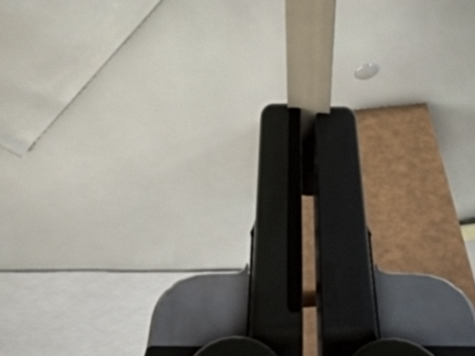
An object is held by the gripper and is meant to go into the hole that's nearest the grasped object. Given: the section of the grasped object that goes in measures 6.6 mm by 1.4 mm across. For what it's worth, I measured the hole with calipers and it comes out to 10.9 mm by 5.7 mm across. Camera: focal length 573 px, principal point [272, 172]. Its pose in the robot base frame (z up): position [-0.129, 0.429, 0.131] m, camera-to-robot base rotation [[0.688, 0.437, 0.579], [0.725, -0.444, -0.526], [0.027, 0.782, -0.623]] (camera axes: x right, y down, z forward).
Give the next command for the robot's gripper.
Swing the object's tail end 5 degrees left and 3 degrees towards the camera, pivoting on its leading end. Roll it 9 degrees counterclockwise, as seen from its tail end. Move the object 4 mm away from the camera. Then guide it straight in.
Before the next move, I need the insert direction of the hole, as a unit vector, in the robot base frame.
[0.80, -0.60, 0.00]
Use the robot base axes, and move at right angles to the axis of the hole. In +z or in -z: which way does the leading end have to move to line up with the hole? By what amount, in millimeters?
4 mm -z
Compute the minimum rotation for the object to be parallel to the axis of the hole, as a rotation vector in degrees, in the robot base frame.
[2, 3, 5]
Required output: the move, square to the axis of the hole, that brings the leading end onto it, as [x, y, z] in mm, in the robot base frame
[-0.7, -0.9, -4.2]
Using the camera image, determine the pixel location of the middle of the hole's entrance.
[315, 296]
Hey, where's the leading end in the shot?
[307, 193]
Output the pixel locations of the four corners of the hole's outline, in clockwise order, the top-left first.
[293, 288], [335, 285], [337, 305], [294, 308]
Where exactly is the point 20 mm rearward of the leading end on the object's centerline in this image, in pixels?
[308, 112]
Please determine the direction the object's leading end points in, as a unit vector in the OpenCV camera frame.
[0.03, 0.66, 0.75]
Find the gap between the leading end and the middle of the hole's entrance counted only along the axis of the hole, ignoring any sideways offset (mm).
51
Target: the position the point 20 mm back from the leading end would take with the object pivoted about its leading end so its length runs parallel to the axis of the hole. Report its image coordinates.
[298, 118]
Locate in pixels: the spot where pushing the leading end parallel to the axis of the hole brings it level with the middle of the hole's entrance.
[321, 311]
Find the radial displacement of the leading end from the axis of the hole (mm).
4
